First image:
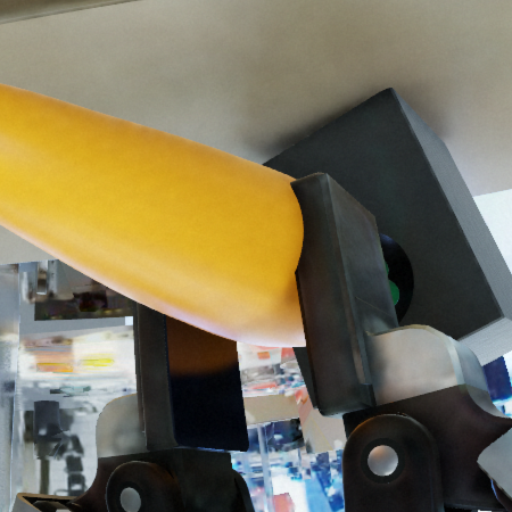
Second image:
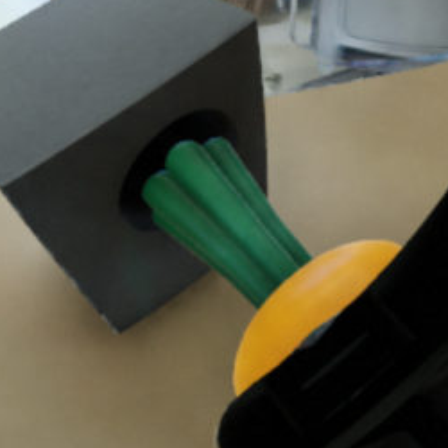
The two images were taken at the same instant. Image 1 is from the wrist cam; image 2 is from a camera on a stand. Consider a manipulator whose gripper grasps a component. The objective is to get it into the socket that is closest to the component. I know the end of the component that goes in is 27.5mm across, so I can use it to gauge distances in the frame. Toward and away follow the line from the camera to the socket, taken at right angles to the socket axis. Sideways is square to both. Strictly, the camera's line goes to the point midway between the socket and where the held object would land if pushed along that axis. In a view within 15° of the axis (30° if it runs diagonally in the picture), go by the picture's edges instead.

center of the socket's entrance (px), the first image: (358, 286)
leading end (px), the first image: (361, 293)
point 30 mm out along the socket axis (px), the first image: (299, 262)
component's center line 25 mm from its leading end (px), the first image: (324, 281)
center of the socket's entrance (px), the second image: (183, 174)
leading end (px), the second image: (186, 177)
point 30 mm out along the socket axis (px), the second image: (289, 274)
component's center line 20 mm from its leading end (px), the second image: (249, 245)
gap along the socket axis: 3.2 mm
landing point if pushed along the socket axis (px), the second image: (176, 168)
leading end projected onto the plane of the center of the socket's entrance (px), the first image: (366, 295)
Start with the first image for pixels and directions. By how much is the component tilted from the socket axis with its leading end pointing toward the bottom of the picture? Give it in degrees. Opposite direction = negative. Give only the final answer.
0
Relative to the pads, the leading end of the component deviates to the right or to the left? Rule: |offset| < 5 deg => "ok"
ok
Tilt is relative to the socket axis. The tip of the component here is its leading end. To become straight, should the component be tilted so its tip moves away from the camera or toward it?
It should be tilted so its tip moves toward the camera.
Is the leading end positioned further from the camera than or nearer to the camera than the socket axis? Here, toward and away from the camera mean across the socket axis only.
nearer
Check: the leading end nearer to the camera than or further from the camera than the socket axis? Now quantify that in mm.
3.0 mm nearer
